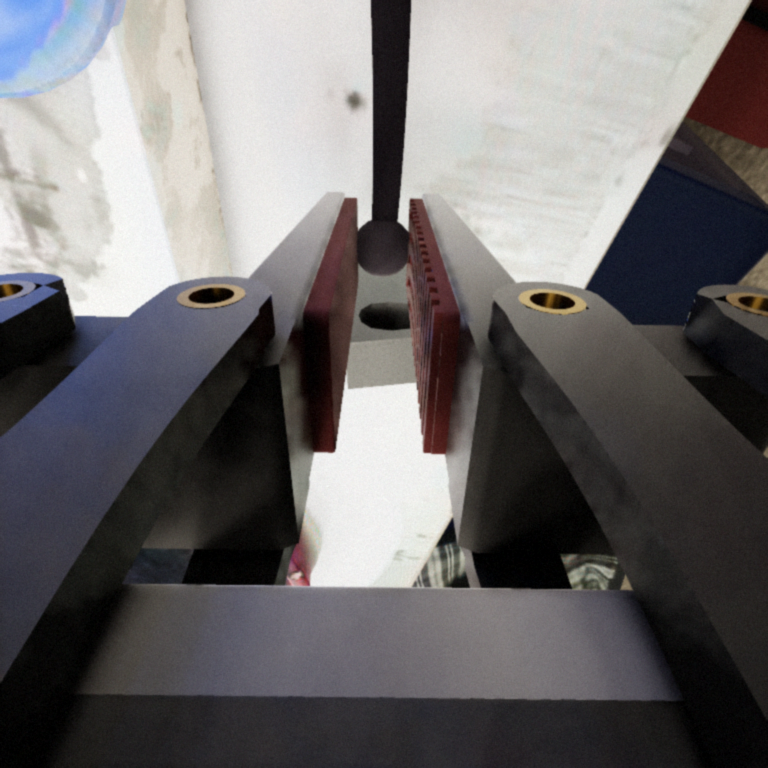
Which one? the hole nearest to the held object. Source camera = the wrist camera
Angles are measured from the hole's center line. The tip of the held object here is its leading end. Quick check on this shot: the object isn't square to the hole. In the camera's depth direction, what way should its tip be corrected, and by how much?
Away from the camera, 5°
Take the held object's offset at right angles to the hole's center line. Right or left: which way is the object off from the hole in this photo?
It's off to the left.
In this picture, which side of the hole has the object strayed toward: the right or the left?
It has strayed toward the left.
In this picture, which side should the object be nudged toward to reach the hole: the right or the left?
It should be nudged toward the right.
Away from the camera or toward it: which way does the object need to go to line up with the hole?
away
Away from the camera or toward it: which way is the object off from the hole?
toward
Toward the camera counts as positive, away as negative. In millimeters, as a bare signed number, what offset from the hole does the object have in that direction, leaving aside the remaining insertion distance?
13
